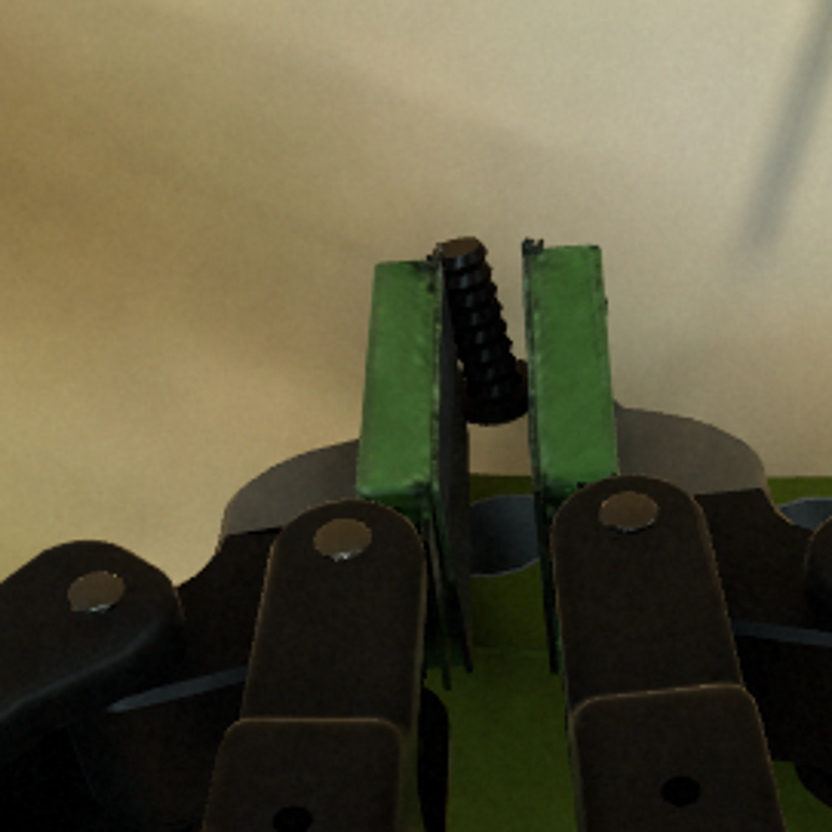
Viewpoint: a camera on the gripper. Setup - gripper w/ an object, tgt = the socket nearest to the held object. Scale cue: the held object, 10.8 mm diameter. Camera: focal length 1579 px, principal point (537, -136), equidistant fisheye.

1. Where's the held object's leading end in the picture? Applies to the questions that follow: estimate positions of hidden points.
(502, 412)
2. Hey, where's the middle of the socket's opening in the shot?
(498, 534)
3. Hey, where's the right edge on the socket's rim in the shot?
(557, 518)
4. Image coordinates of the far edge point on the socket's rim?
(489, 499)
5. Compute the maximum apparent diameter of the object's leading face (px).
90 px
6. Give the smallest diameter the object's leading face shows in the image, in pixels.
41 px
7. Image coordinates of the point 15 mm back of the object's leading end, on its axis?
(467, 286)
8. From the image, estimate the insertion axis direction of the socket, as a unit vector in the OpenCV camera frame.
[0.20, 0.95, 0.26]
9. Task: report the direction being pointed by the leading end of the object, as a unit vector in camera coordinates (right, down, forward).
[0.23, 0.96, 0.15]
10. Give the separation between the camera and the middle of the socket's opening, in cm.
17.0 cm
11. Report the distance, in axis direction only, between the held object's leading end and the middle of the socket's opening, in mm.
11.4 mm
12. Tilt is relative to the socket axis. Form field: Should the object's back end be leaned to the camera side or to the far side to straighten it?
The back end should be leaned 6° to the camera side.
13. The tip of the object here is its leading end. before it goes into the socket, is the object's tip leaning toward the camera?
yes
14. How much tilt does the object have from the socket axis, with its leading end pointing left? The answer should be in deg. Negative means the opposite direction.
-1
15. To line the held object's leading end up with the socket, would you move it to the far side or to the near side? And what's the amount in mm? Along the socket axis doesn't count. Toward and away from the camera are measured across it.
near side, 5.5 mm
